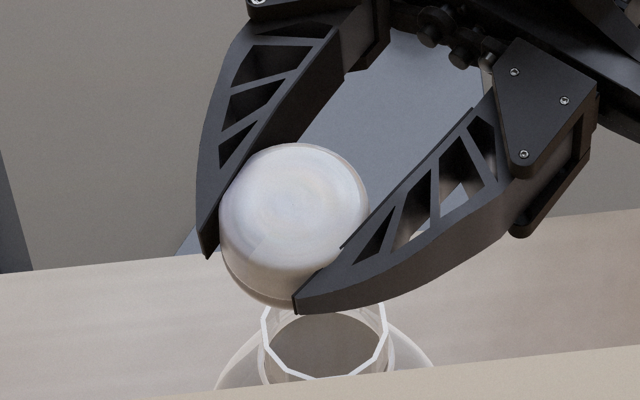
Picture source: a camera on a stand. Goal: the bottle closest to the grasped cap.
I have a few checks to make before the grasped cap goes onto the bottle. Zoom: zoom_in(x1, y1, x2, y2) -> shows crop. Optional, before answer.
zoom_in(80, 30, 450, 400)
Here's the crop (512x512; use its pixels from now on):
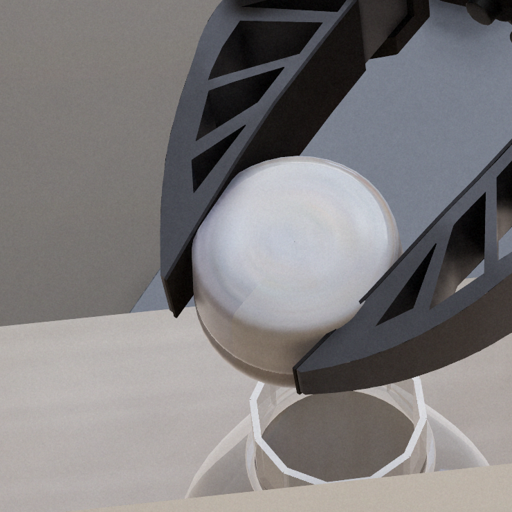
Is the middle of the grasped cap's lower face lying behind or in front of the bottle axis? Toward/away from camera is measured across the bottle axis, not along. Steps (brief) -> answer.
Leading end at [301, 293], bottle at [338, 408]
Gap along the axis ≈ 27.0 mm
Pushed straight on, it lands at [305, 363]
Its miss has a component of 47.0 px away from the viewer
Scale that way ≈ 4.39 px/mm
Offset = 47.0 / 4.39 = 10.7 mm
So: behind
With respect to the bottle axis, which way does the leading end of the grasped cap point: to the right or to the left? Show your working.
Leading end at [301, 293]
20 mm back along its center line: [294, 243]
If it were straight, that would be at [299, 238]
The difference has a component of 4.4 px to the left
At about 5.38 px/mm, that's 4.4 / 5.38 = 0.8 mm
Its top leans asin(0.8 / 20) = 2° that way, so its leading end points to the right
So: right
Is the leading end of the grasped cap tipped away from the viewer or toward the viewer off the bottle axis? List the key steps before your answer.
If it were straight, the grasped cap would be seen about 31° from end-on
It's seen about 28° from end-on
Its top leans 31 - 28 = 3° toward the viewer, so its leading end points away from the viewer
So: away
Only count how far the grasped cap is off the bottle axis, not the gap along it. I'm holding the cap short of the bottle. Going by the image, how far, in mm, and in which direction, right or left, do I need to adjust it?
6.2 mm, right
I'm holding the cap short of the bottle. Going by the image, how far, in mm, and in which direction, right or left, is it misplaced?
6.2 mm, left
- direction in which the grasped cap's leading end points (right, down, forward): [0.06, 0.48, 0.87]
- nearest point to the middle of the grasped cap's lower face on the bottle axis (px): [336, 340]
